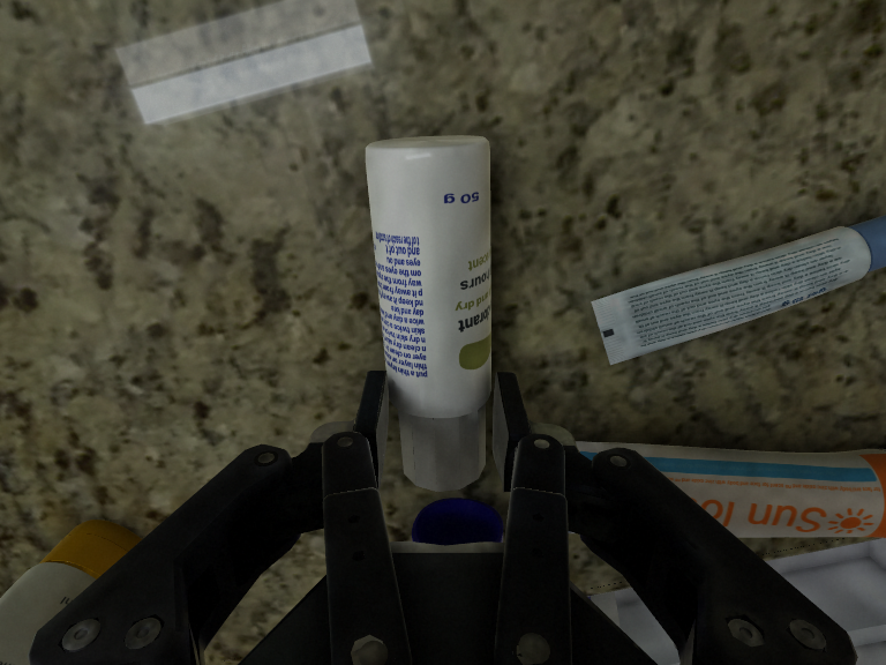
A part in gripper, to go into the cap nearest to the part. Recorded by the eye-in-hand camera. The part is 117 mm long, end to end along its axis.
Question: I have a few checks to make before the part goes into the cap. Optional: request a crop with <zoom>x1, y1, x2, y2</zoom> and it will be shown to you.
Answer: <zoom>190, 100, 680, 590</zoom>
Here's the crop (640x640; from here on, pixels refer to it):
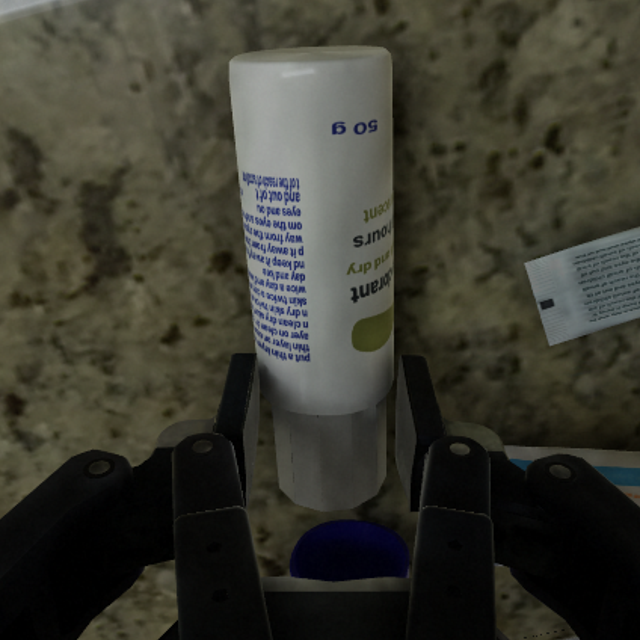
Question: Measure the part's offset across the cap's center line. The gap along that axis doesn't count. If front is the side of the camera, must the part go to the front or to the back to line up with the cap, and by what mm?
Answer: To the front, 3.3 mm.
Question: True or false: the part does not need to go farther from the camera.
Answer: True
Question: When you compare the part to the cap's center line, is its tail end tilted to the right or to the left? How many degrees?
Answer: 0°
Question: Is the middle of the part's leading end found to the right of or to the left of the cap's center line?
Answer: Left
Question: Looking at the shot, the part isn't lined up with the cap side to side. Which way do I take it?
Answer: Right
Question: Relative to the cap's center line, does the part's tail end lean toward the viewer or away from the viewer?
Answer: Toward
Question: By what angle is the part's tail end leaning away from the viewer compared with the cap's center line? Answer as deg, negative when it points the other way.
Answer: -7
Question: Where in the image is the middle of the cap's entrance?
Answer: (349, 557)
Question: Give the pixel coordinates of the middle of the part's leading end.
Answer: (331, 472)
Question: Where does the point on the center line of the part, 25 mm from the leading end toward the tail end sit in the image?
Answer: (327, 402)
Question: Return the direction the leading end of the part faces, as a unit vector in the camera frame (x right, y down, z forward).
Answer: [0.04, 0.90, 0.44]
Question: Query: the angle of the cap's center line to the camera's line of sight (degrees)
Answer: 50
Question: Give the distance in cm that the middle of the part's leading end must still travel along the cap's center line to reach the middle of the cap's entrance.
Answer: 2.83 cm
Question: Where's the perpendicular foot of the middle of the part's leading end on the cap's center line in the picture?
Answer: (347, 478)
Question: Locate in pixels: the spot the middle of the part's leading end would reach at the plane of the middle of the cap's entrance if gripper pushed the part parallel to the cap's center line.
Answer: (334, 550)
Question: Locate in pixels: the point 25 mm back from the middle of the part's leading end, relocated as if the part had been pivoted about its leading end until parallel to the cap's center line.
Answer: (328, 396)
